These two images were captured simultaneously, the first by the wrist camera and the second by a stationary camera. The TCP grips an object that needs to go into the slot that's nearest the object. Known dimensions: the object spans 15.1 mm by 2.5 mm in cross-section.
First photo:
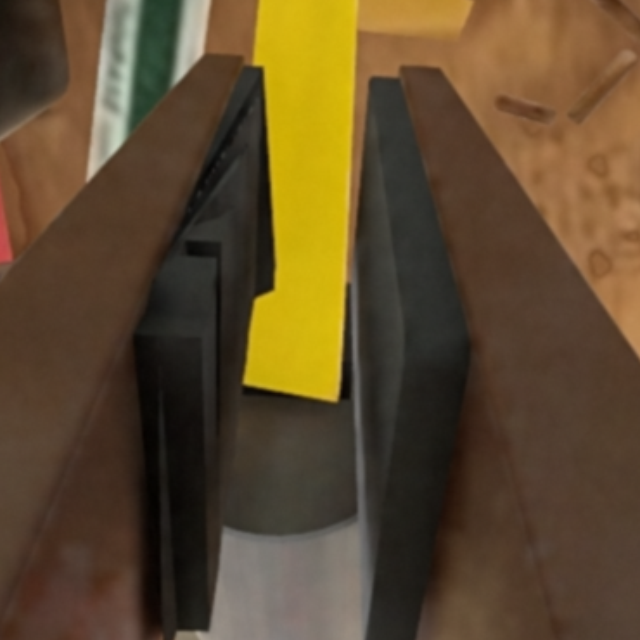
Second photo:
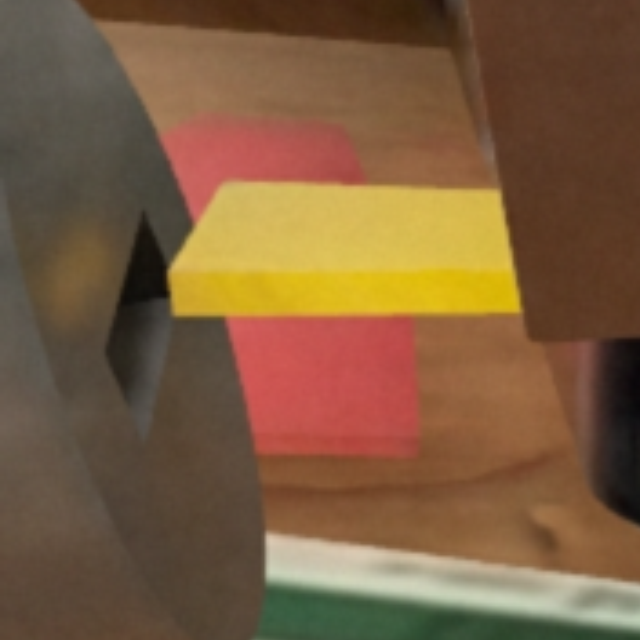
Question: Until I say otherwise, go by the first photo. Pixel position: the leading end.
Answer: x=280, y=383
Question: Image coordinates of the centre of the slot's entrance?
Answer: x=285, y=377
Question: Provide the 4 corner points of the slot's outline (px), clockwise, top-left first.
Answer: x=223, y=356, x=352, y=361, x=351, y=400, x=215, y=394
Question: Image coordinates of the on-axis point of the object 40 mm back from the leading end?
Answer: x=303, y=91
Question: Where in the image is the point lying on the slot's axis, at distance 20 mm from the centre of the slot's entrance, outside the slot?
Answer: x=279, y=273
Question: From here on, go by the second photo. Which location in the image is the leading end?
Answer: x=199, y=245
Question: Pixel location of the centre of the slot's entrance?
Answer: x=144, y=322
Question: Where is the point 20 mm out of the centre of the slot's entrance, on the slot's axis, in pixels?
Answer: x=507, y=248
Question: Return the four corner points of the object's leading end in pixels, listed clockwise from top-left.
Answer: x=221, y=180, x=226, y=221, x=173, y=315, x=168, y=271
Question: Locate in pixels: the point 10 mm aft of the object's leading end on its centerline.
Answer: x=390, y=248
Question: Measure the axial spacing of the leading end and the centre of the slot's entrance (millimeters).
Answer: 4 mm
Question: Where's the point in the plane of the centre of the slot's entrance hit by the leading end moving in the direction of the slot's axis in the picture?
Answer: x=118, y=261
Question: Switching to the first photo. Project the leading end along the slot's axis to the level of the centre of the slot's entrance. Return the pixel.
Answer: x=282, y=403
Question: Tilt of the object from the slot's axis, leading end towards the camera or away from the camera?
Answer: towards
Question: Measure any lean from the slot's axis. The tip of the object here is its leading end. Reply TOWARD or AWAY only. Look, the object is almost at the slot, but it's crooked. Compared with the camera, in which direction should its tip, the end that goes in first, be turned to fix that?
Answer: AWAY
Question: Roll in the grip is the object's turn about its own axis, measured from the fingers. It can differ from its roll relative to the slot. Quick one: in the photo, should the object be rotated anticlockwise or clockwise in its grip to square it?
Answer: It should be rotated anticlockwise in its grip.
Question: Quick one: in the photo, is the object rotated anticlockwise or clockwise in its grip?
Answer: It's rotated clockwise in its grip.
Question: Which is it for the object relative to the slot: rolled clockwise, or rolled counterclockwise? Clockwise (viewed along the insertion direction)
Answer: clockwise
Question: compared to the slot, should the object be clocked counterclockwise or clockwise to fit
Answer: counterclockwise
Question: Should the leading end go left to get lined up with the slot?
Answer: no
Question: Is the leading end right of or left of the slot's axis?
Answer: left
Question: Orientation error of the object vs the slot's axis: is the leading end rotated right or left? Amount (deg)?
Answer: left, 7°
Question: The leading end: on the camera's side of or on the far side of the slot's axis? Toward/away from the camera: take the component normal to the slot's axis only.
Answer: camera's side
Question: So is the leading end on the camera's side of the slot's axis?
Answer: yes
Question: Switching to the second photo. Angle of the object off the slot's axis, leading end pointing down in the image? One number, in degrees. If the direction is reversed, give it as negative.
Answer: -13
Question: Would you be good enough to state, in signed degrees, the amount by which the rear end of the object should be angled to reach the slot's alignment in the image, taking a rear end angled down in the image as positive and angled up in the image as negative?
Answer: -13°
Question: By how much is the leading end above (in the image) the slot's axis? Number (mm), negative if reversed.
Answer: 4
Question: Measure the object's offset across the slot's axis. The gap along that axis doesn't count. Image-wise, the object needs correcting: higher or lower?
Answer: Lower
